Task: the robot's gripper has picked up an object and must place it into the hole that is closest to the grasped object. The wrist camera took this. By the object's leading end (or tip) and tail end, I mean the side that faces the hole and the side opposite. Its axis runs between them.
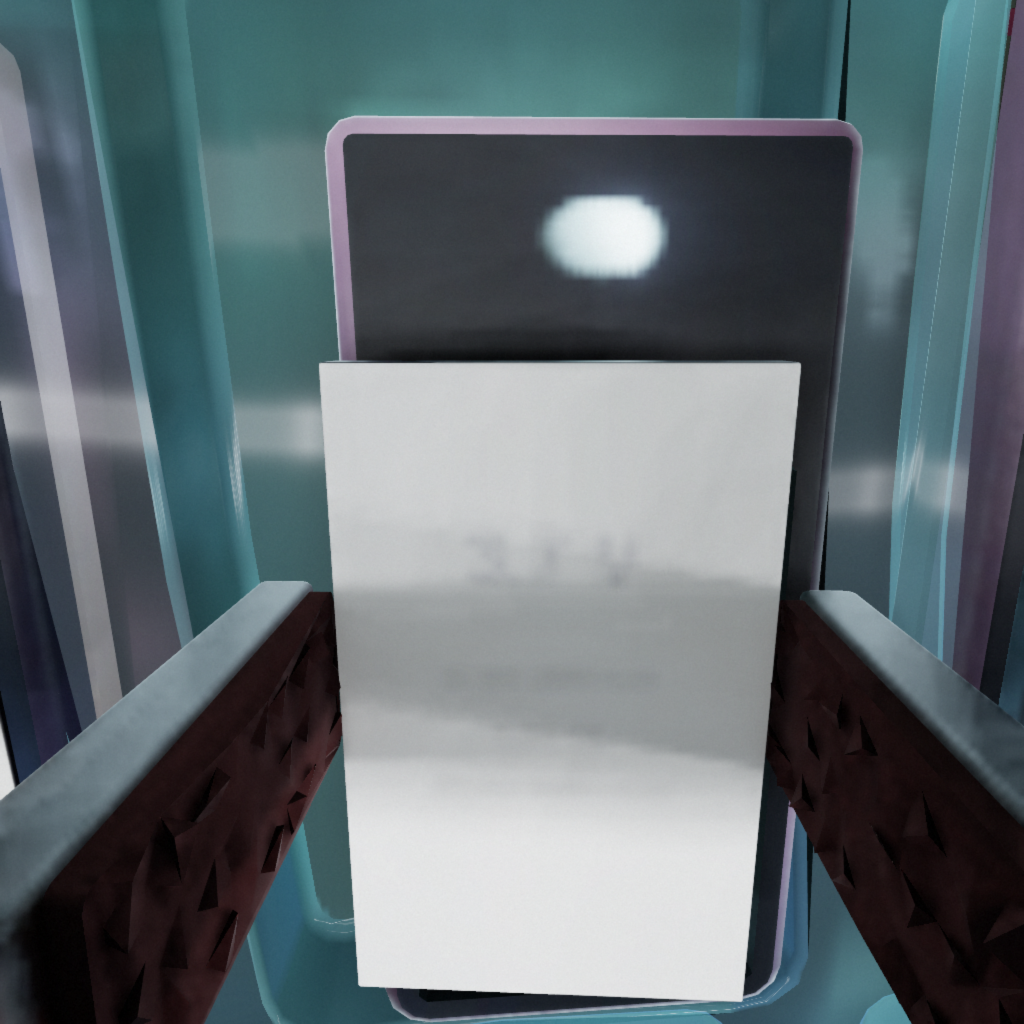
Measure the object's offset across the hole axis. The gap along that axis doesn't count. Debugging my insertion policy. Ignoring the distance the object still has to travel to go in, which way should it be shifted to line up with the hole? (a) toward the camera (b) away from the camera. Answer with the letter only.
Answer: b
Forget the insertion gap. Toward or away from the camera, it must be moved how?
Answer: Away from the camera
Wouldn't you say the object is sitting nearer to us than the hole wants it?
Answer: Yes
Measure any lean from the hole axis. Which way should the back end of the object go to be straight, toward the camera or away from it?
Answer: Away from the camera, by 2°.
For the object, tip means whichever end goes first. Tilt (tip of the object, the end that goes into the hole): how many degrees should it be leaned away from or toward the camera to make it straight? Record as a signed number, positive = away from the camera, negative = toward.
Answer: -2°
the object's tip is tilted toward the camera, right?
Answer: no
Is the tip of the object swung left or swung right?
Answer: It's swung right.
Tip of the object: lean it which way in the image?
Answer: Left
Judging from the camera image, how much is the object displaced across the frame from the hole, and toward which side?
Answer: 2 mm toward the left
